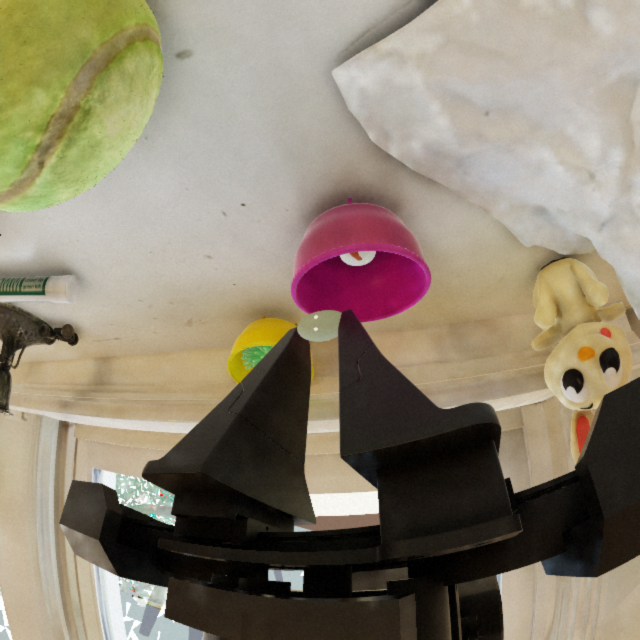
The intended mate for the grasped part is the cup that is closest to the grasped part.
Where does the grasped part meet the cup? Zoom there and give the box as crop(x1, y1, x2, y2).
crop(160, 120, 530, 490)
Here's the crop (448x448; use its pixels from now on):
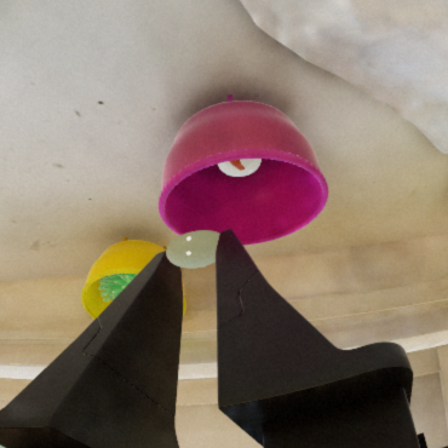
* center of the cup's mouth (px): (244, 209)
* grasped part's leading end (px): (195, 241)
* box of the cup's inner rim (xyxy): [164, 159, 322, 244]
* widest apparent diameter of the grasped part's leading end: 59 px
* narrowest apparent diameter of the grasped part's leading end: 24 px
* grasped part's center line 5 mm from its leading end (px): (198, 255)
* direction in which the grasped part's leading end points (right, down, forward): [-0.17, -0.89, 0.41]
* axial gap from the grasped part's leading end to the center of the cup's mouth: 11.1 mm
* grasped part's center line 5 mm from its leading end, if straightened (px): (195, 255)
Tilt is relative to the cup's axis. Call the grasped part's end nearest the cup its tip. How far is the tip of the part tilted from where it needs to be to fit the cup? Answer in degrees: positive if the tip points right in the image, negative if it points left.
-8°
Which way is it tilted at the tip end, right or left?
left
